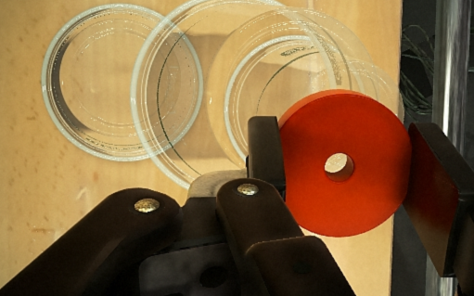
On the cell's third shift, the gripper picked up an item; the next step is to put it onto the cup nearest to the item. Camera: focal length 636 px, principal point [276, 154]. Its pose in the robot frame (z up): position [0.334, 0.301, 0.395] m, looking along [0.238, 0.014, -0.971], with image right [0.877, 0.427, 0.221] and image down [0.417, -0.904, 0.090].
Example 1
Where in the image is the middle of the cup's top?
[294, 98]
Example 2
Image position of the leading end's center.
[335, 158]
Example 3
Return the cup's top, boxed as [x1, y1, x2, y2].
[224, 26, 361, 168]
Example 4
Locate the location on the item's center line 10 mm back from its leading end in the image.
[342, 167]
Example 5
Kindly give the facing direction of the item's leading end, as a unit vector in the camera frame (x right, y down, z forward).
[-0.08, -0.22, 0.97]
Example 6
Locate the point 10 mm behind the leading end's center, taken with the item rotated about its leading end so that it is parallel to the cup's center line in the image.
[347, 162]
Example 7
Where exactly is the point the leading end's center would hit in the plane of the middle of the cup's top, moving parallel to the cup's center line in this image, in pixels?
[314, 152]
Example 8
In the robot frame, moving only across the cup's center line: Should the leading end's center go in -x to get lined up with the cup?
Yes
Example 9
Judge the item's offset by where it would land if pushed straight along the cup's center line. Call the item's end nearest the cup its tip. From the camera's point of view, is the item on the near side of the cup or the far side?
The far side.
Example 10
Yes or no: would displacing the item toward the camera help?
Yes
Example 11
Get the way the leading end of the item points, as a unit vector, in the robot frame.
[0.07, 0.18, -0.98]
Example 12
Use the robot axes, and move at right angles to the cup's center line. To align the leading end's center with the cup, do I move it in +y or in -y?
+y
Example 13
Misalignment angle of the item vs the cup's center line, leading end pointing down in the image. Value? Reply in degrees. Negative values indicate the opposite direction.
-9
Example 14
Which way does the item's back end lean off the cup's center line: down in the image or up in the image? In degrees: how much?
Down, 9 deg
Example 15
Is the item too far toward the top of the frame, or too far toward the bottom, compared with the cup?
Too far toward the bottom
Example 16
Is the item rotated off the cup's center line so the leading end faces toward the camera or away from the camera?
Away
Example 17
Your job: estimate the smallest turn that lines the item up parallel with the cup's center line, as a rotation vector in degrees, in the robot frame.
[-10, 4, 0]
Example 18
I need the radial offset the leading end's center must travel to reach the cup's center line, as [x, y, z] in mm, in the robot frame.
[-12.4, 11.6, 0.0]
